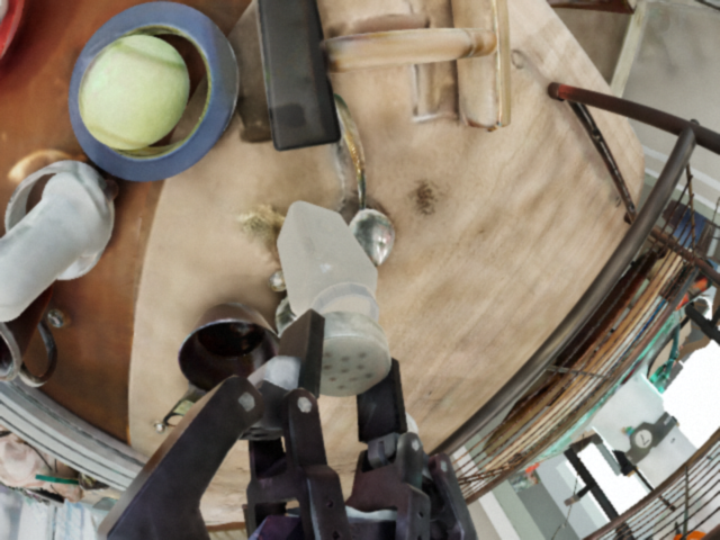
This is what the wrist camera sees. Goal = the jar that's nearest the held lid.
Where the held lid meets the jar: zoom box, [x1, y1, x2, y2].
[260, 250, 420, 410]
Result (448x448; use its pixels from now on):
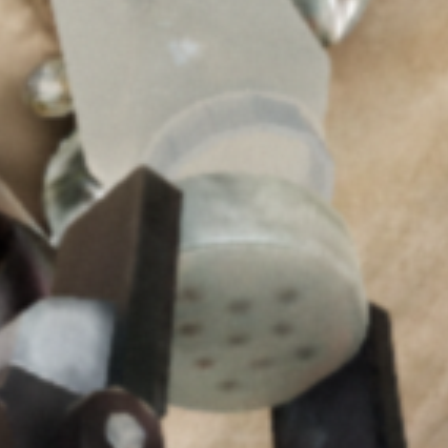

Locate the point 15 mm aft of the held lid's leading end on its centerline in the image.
(233,334)

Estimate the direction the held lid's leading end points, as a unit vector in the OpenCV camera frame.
[-0.10, -0.55, 0.83]

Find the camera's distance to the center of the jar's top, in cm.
17.1 cm

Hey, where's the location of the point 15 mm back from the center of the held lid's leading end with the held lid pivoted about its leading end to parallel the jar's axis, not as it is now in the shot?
(254,332)

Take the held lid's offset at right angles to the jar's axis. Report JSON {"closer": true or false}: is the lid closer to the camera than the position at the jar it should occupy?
{"closer": true}

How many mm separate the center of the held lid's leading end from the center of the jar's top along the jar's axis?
20.8 mm

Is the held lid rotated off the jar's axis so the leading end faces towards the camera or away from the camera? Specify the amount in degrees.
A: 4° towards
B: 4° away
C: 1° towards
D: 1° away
B

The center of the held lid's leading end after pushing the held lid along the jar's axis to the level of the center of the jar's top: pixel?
(195,180)

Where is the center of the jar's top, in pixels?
(245,200)

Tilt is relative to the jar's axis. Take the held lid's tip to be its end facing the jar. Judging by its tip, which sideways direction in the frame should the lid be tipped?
Left

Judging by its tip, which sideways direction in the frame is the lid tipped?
Right

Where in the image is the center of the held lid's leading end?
(227,263)

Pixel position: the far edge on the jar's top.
(268,260)

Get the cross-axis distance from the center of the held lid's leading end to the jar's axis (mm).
11.6 mm

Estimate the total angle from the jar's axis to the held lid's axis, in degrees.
12°
